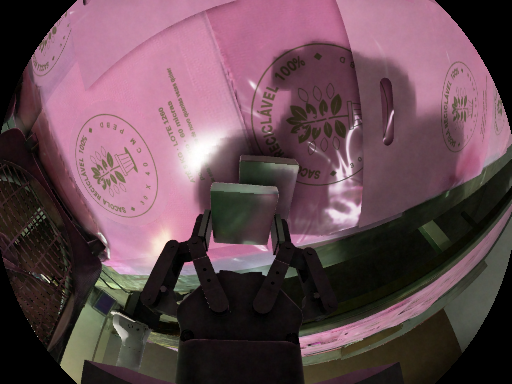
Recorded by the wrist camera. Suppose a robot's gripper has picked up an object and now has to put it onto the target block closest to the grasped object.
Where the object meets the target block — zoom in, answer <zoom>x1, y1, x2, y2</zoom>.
<zoom>150, 110, 310, 270</zoom>
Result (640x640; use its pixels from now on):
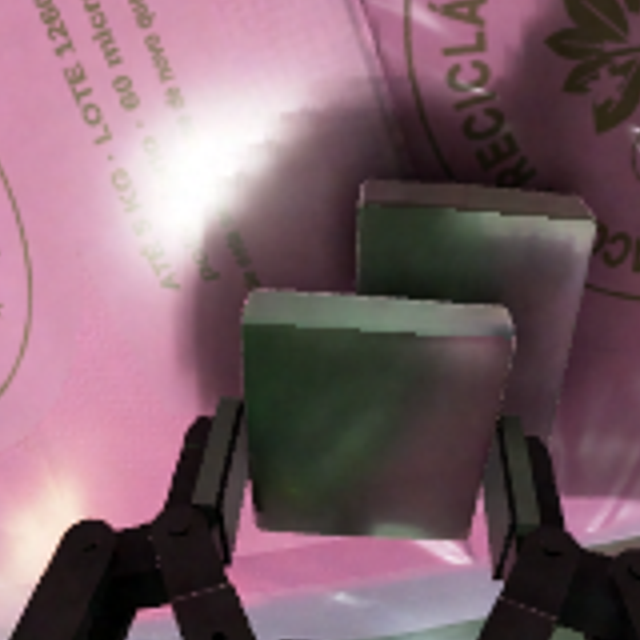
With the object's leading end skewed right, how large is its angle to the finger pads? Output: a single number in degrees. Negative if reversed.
0
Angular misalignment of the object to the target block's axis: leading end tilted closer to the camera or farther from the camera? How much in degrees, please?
Closer, 4°
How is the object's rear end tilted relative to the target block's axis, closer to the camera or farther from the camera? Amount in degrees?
Farther, 4°
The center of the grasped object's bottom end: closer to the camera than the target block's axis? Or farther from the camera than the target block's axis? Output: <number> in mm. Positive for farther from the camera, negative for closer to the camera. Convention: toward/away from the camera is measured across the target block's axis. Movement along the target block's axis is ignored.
12
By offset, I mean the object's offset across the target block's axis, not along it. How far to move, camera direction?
12 mm toward the camera.
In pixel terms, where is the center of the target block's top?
x=462, y=358
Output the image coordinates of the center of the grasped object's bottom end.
x=370, y=411
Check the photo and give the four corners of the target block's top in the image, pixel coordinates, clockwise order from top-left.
x=358, y=202, x=600, y=221, x=541, y=478, x=348, y=469
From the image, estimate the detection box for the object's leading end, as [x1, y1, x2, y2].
[247, 285, 509, 507]
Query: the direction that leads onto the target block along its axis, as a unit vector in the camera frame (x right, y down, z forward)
[-0.02, -0.52, 0.85]
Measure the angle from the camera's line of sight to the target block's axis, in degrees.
34°
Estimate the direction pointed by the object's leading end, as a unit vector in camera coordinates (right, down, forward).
[-0.03, -0.58, 0.81]
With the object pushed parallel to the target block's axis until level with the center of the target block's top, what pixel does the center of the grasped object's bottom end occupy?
x=371, y=398
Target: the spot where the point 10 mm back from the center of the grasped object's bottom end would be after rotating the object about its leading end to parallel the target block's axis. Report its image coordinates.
x=368, y=436
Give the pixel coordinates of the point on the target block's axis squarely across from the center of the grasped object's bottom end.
x=464, y=371
